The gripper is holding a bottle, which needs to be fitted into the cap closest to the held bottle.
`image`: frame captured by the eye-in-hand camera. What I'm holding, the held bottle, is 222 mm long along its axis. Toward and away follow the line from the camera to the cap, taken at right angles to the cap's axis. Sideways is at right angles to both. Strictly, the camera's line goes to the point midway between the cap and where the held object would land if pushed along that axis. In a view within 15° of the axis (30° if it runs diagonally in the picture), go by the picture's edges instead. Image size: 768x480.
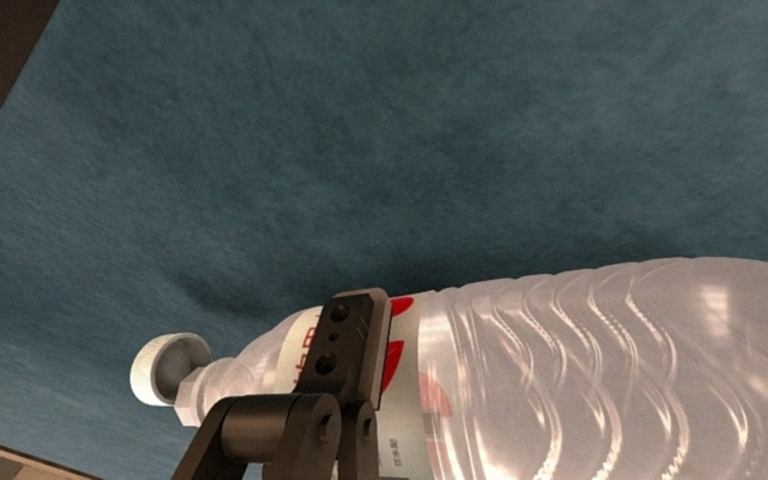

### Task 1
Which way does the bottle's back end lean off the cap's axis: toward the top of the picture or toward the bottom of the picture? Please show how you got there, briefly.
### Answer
Leading end at [199, 396]
50 mm back along its center line: [288, 392]
If it were straight, that would be at [288, 395]
The difference has a component of 3.9 px toward the top of the picture
At about 2.59 px/mm, that's 3.9 / 2.59 = 1.5 mm
Its back end leans asin(1.5 / 50) = 2° that way, so its leading end points toward the bottom of the picture
Answer: Up
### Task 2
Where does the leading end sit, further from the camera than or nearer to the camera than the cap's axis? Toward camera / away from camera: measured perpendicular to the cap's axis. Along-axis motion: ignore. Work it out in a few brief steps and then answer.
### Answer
Leading end at [199, 396], cap at [183, 367]
Gap along the axis ≈ 2.3 mm
Pushed straight in, it lands at [196, 396]
Its miss has a component of 17.7 px further from the camera
Scale that way ≈ 1.82 px/mm
Offset = 17.7 / 1.82 = 9.7 mm
Answer: Further
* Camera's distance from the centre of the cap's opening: 19.0 cm
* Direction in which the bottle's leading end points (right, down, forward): [-0.93, 0.18, 0.31]
